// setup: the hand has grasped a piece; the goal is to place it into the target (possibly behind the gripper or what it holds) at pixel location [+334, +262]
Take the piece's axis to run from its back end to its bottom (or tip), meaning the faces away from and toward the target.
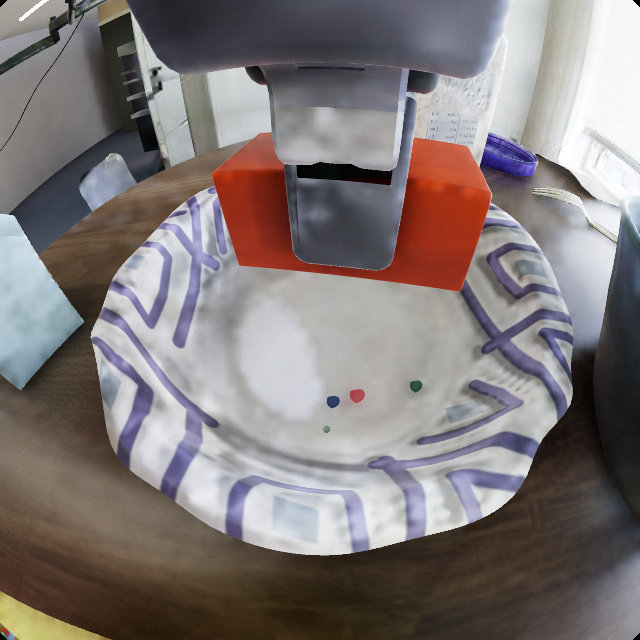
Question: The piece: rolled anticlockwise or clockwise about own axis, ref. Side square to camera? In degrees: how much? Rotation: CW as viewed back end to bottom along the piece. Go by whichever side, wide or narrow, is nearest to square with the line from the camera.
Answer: 8° clockwise
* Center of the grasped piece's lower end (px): (353, 243)
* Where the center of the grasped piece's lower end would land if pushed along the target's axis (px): (352, 257)
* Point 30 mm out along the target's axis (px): (337, 165)
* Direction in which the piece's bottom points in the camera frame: [0.06, 0.62, 0.78]
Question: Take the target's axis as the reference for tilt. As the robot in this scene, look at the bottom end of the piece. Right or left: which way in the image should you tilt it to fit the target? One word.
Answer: left
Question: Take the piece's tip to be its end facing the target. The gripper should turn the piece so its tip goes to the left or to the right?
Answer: So the tip goes to the left.
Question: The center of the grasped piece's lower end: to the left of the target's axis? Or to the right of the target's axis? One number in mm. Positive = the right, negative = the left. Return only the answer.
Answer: 5.1
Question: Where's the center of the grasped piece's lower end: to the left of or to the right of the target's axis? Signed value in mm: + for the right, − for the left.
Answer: 5.1
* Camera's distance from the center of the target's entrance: 9.0 cm
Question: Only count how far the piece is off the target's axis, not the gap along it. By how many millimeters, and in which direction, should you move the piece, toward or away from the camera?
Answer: 2.4 mm toward the camera
